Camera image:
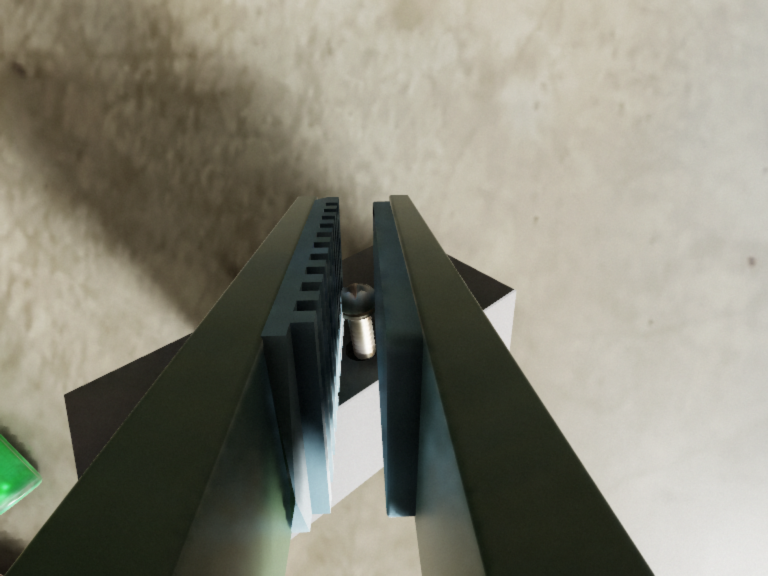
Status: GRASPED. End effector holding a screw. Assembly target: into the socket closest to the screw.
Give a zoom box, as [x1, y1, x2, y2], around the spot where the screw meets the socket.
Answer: [330, 270, 460, 400]
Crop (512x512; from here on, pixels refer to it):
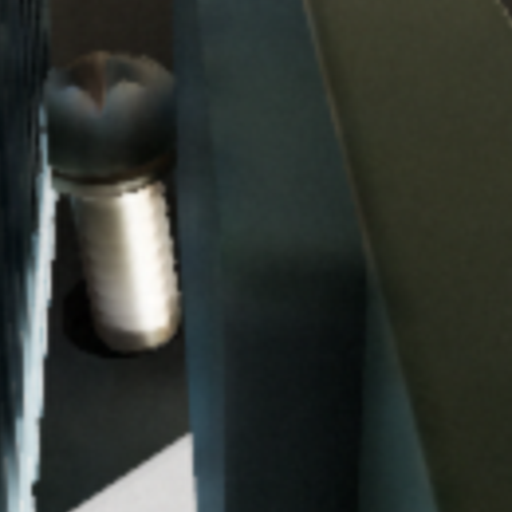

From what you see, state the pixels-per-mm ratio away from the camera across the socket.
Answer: 13.1

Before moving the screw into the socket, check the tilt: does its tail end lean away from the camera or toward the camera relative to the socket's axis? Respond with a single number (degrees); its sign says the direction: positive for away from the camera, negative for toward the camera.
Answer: 1

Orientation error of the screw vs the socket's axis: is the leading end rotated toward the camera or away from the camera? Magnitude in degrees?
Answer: toward, 1°

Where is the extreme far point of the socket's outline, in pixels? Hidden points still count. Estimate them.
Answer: (118, 263)

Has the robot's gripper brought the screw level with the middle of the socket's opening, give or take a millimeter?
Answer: yes

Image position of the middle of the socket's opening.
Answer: (126, 308)

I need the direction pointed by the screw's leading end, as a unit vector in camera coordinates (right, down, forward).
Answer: [0.09, 0.80, 0.59]

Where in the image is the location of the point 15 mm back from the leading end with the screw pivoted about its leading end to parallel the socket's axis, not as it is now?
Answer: (98, 101)

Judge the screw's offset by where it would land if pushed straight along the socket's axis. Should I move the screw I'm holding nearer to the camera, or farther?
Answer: I should move it farther.

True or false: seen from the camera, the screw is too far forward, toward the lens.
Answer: True

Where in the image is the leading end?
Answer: (138, 324)

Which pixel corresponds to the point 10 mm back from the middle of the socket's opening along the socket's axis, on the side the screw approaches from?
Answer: (100, 167)

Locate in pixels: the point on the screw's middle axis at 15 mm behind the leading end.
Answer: (101, 99)

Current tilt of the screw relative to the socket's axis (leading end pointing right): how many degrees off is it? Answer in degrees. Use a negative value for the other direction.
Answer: -1

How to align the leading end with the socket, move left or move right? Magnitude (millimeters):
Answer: left, 0.5 mm

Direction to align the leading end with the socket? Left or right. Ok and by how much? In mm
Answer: left, 0.5 mm

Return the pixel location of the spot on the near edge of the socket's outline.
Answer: (134, 357)

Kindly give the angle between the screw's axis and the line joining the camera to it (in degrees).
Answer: 46°
